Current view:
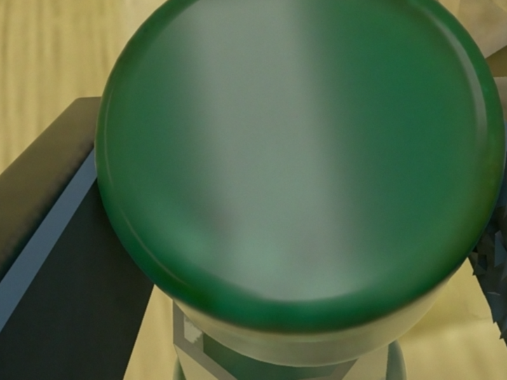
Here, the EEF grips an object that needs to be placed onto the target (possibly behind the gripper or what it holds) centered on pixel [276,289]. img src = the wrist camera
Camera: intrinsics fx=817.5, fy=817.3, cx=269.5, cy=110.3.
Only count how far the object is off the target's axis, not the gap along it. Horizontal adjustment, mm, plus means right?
-4.2 mm
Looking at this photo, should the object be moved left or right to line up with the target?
It should be moved left.
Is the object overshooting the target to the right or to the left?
right
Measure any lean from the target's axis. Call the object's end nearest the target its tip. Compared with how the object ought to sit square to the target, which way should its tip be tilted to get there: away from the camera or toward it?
Toward it
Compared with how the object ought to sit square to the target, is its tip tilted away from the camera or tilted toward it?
Away from the camera
